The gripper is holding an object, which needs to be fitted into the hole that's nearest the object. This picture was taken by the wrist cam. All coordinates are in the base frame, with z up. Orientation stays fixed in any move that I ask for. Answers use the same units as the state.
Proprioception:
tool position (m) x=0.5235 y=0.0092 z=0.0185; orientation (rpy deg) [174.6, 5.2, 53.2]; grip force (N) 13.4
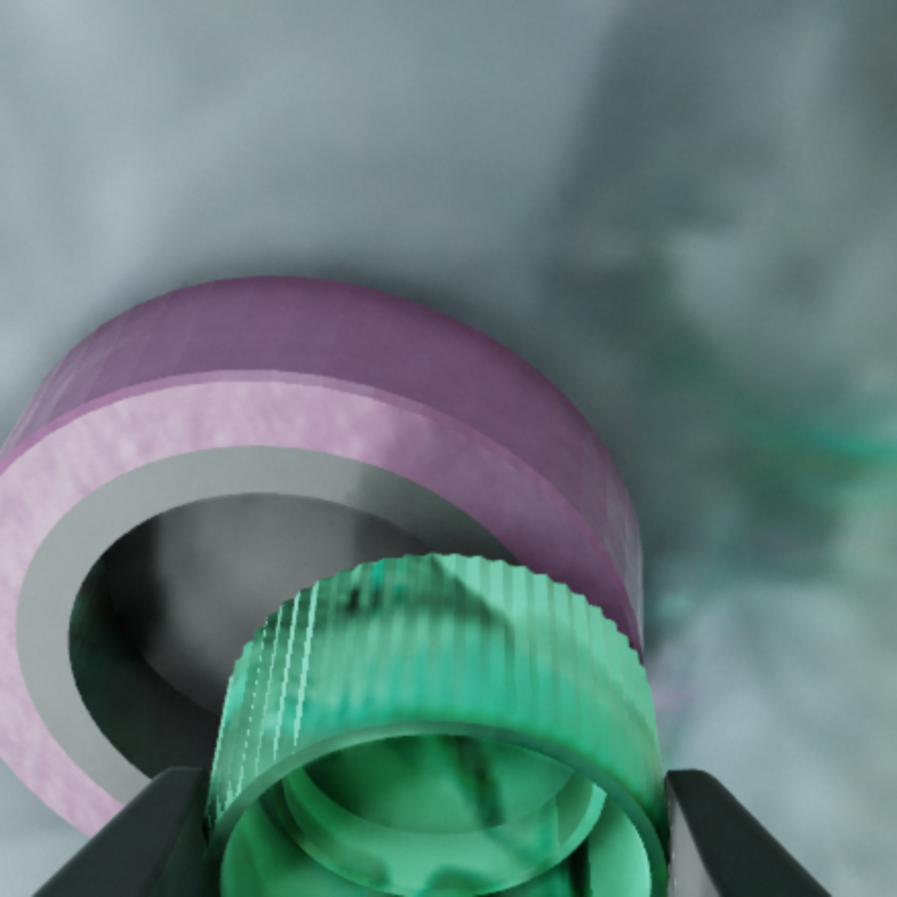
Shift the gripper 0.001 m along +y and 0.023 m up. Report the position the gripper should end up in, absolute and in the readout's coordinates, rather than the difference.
x=0.5235 y=0.0102 z=0.0415
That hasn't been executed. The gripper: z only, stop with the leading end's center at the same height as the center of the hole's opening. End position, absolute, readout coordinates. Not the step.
x=0.5235 y=0.0092 z=0.0157
